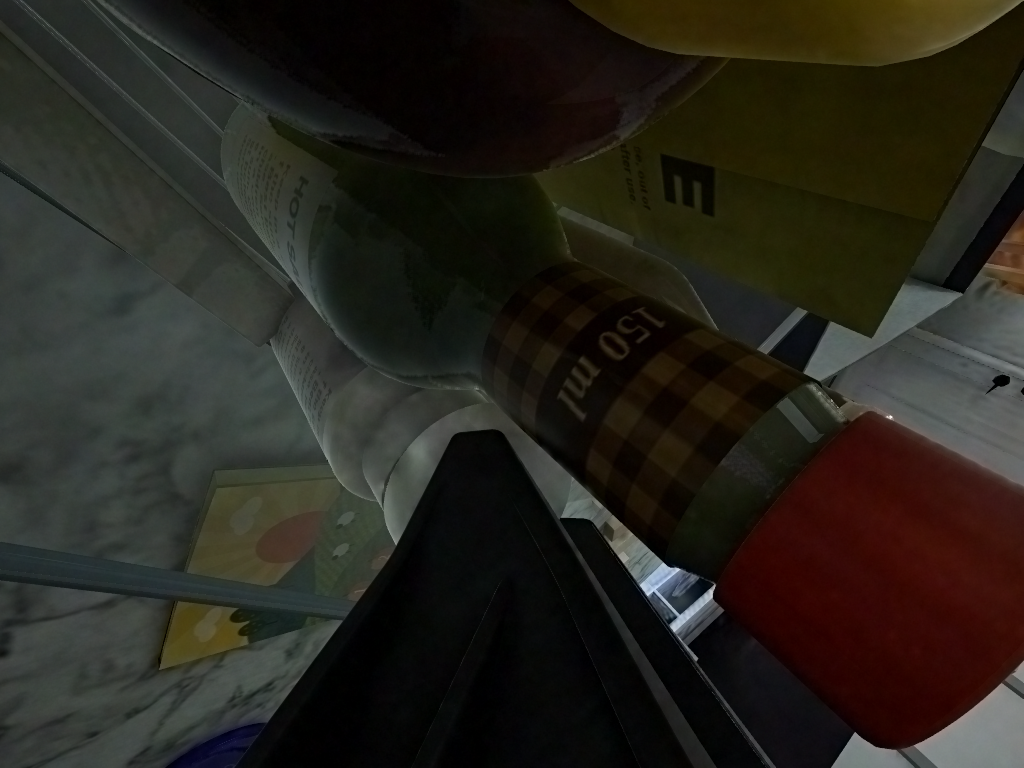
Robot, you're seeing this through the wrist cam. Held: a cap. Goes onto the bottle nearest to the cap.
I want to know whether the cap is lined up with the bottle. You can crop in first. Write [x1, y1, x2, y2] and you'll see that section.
[340, 350, 610, 620]
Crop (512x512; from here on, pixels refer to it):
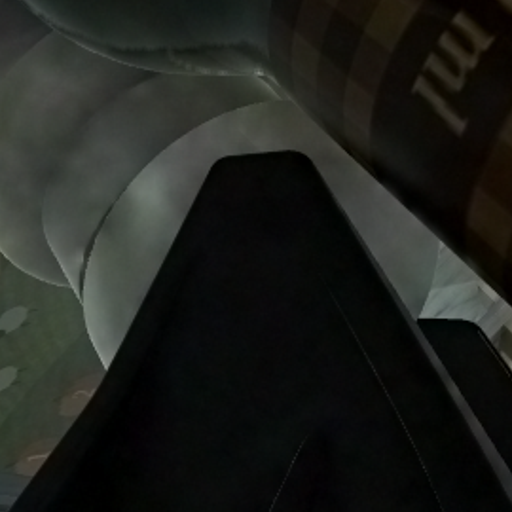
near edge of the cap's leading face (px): (166, 143)
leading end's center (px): (245, 249)
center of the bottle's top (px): (216, 234)
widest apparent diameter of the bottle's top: 293 px
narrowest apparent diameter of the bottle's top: 168 px
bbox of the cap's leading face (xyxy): [81, 100, 381, 385]
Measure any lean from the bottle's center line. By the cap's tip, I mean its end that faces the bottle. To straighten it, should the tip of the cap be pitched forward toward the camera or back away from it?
The tip should be pitched forward toward the camera.
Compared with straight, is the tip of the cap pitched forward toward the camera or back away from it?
The tip is pitched back away from the camera.
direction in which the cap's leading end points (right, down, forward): [-0.53, -0.40, 0.75]
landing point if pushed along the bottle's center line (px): (228, 226)
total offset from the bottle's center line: 2.0 mm
